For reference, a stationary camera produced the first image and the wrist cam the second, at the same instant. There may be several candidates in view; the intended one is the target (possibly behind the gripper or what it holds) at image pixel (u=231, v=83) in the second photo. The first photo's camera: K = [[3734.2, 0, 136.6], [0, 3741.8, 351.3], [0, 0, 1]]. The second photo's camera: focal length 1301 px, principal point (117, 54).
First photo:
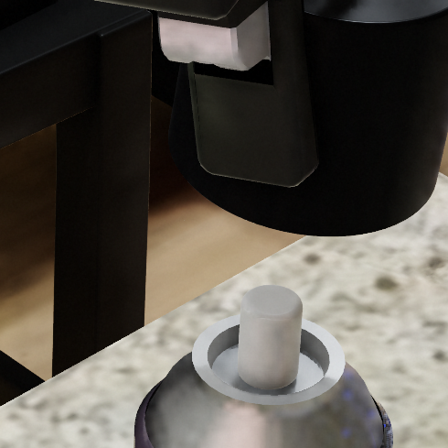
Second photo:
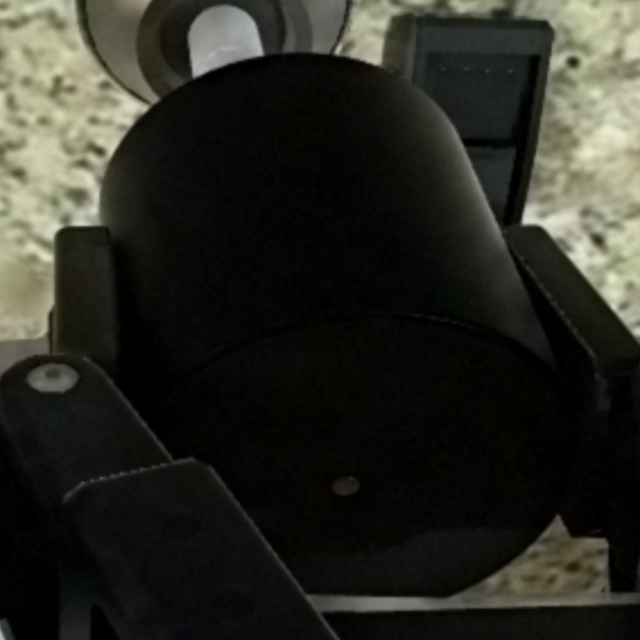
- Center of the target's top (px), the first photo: (272, 299)
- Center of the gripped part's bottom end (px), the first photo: (302, 154)
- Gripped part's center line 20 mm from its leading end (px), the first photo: (320, 66)
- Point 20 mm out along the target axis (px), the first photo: (277, 214)
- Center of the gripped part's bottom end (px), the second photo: (283, 207)
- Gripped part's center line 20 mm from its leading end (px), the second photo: (306, 308)
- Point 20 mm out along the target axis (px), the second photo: (243, 147)
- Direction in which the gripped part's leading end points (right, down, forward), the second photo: [-0.04, -0.54, 0.84]
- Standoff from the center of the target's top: 32.1 mm
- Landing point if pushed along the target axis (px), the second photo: (258, 96)
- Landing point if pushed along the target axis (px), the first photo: (293, 292)
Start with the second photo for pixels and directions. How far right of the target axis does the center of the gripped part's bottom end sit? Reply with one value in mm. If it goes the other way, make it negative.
3.7
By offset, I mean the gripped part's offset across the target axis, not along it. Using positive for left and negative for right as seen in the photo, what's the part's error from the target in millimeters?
-3.7 mm
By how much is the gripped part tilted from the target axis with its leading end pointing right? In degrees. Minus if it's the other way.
0
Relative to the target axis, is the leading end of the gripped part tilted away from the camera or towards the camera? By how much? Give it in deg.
6 degrees towards
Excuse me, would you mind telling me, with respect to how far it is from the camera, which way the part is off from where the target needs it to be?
Too far from the camera
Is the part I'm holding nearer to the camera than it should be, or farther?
It's farther than it should be.
